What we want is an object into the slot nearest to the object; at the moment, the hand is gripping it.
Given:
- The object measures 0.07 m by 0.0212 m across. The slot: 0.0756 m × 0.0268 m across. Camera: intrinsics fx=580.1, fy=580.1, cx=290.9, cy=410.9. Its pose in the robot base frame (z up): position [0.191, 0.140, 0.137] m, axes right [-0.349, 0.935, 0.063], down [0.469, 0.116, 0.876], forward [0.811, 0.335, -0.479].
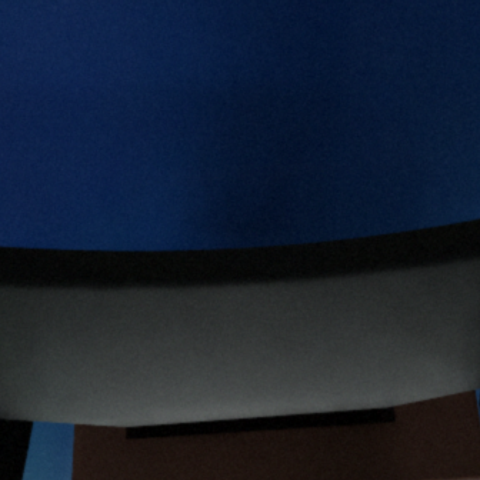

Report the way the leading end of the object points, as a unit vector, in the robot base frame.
[0.85, 0.27, -0.45]
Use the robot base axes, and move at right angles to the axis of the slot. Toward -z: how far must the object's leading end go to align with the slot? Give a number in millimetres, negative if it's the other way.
1.8
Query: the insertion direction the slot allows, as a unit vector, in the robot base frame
[0.91, 0.36, -0.20]
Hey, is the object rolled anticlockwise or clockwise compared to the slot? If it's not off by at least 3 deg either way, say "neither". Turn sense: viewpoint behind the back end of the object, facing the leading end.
neither
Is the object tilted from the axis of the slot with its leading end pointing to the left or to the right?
Left
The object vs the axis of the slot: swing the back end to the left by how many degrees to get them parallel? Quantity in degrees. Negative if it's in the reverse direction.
2
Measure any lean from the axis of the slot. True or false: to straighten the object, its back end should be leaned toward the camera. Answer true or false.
false
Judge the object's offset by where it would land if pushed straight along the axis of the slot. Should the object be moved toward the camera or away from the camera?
away from the camera
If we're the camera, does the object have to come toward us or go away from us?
away from us
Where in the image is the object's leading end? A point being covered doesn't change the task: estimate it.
(255, 377)
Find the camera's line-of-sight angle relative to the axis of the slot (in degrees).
20 deg
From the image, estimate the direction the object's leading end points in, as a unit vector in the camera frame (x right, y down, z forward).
[-0.07, 0.04, 1.00]
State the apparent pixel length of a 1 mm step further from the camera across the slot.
3.3
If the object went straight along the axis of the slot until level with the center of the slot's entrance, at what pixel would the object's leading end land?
(258, 391)
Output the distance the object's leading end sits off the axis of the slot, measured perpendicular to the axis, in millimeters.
1.8 mm
